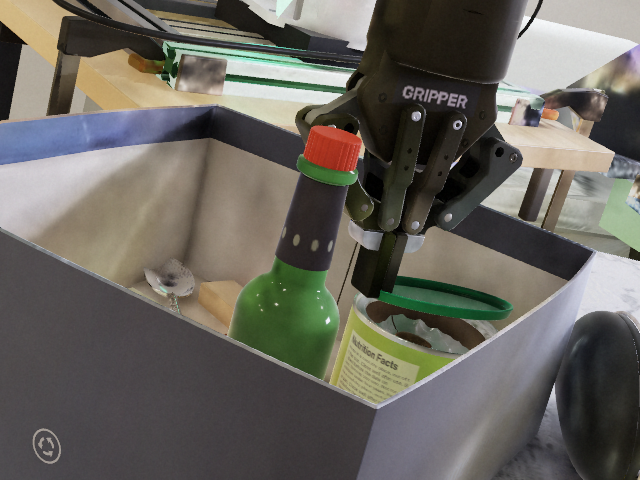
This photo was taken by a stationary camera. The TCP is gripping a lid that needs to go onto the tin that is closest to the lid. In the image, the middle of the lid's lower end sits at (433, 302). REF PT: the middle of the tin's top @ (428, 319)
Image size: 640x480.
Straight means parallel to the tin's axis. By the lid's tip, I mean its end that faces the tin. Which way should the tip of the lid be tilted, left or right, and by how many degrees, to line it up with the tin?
Left, 7 degrees
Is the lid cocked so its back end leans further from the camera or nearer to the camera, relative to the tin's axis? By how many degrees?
Further, 10°
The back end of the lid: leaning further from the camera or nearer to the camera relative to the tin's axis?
Further
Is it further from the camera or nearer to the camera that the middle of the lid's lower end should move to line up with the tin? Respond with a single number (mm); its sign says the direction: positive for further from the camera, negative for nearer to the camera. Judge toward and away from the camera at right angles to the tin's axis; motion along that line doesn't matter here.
-1.1
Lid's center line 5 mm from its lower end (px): (434, 293)
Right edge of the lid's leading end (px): (509, 316)
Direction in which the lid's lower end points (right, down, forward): [-0.17, 0.98, 0.12]
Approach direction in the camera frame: [-0.25, 0.92, 0.31]
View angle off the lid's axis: 81°
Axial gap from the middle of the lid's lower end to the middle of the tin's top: 10.0 mm
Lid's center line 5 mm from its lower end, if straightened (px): (435, 294)
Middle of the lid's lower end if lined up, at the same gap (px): (433, 303)
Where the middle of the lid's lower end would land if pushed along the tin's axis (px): (428, 318)
